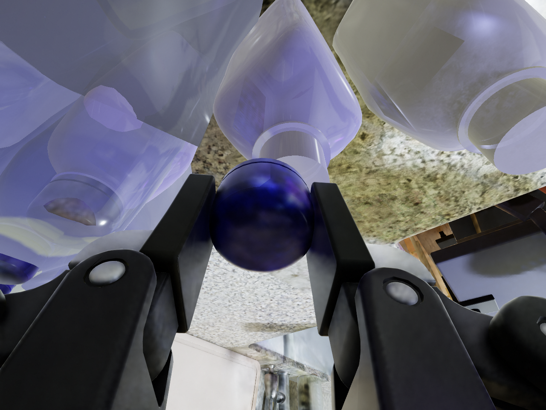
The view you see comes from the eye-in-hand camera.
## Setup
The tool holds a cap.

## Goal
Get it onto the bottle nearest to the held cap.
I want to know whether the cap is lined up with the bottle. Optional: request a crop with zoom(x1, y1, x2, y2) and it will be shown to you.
zoom(140, 120, 380, 360)
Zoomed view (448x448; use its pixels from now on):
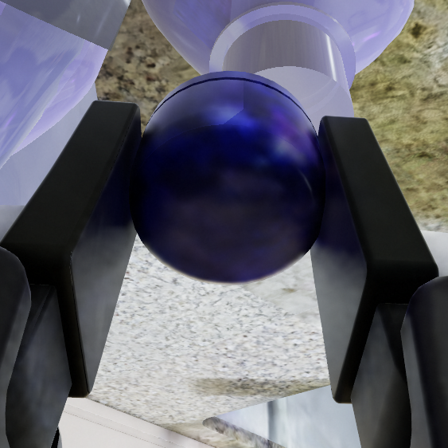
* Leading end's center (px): [231, 153]
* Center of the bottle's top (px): [285, 123]
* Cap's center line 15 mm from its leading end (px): [228, 200]
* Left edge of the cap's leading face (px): [144, 154]
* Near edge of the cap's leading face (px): [227, 70]
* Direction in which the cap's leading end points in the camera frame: [-0.01, -0.49, 0.87]
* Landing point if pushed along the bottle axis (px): [232, 121]
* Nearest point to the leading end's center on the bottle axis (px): [287, 156]
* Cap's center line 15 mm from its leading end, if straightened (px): [227, 219]
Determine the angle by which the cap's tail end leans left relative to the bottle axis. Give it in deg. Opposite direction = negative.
-1
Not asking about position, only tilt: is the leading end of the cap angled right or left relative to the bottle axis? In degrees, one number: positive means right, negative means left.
-1
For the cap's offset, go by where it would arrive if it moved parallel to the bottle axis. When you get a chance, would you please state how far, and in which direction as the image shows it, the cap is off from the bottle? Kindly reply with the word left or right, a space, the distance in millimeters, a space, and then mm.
left 10.1 mm
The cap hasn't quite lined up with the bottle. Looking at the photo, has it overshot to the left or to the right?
It has overshot to the left.
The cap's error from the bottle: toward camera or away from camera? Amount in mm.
Toward camera, 0.7 mm.
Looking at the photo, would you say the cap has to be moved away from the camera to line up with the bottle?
Yes
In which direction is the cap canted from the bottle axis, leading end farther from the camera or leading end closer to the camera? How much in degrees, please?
Farther, 15°
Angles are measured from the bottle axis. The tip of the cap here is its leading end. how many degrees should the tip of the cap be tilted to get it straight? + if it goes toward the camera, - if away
+15°
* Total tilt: 15°
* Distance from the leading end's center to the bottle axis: 10.1 mm
